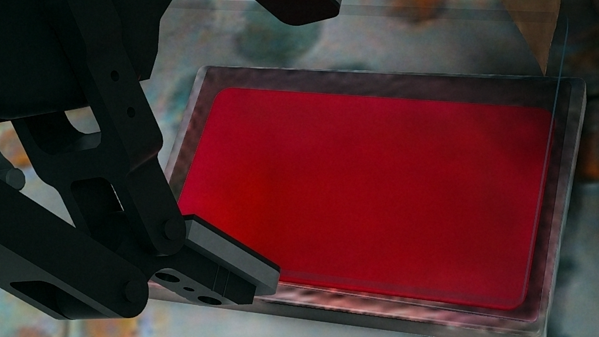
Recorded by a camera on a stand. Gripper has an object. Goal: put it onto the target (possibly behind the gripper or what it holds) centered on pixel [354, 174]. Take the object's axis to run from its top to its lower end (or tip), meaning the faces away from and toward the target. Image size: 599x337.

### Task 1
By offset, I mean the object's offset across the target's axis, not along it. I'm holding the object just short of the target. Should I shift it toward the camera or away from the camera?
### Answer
I should shift it away from the camera.

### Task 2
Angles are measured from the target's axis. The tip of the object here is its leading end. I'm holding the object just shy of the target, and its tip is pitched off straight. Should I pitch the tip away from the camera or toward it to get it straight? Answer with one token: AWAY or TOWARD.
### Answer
TOWARD

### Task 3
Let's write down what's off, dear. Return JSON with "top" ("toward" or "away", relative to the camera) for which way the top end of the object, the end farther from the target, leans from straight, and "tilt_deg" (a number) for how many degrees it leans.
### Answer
{"top": "toward", "tilt_deg": 5}

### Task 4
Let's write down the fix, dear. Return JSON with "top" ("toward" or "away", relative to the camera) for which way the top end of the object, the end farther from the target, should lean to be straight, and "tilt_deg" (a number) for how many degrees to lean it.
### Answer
{"top": "away", "tilt_deg": 5}

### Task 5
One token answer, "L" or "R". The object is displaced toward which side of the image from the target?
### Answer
L

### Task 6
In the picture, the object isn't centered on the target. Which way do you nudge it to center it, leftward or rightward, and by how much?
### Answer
Rightward, 4.8 mm
